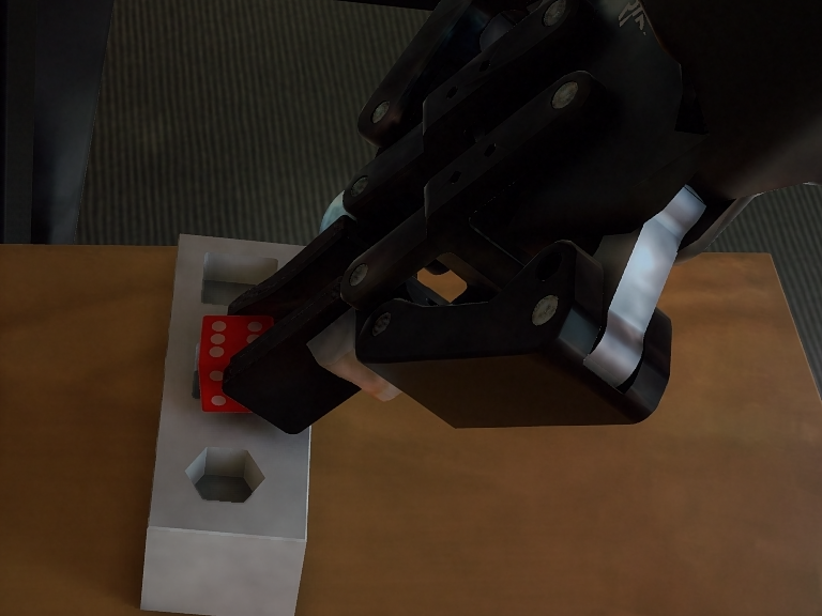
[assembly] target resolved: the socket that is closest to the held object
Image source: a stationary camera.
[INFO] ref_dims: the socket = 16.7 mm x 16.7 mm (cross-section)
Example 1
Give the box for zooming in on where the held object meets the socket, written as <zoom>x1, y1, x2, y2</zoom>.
<zoom>160, 320, 340, 500</zoom>
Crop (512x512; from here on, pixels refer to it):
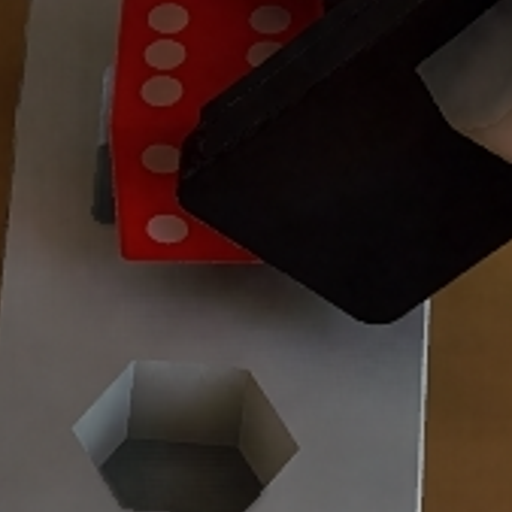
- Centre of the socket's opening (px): [207, 151]
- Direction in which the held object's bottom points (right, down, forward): [-0.01, 0.71, 0.70]
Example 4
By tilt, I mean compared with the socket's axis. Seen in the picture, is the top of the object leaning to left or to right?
left
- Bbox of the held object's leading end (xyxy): [119, 122, 328, 267]
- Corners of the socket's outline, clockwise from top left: [105, 63], [321, 83], [312, 242], [90, 222]
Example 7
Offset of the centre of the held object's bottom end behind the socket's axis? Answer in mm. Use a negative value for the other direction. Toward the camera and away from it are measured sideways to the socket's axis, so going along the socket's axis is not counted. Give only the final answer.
-7.5
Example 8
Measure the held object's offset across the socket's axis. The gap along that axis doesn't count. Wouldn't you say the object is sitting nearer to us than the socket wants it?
Yes
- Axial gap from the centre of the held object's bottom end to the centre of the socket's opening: 3.6 mm
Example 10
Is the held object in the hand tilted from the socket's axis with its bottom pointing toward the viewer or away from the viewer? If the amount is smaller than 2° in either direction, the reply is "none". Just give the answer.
none
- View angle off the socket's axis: 43°
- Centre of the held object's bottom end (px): [225, 194]
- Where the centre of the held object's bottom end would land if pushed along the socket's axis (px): [221, 226]
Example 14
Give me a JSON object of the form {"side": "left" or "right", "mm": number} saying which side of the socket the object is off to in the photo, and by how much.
{"side": "right", "mm": 1.7}
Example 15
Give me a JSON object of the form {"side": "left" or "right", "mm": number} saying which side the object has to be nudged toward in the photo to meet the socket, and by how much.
{"side": "left", "mm": 1.7}
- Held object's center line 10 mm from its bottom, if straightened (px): [236, 102]
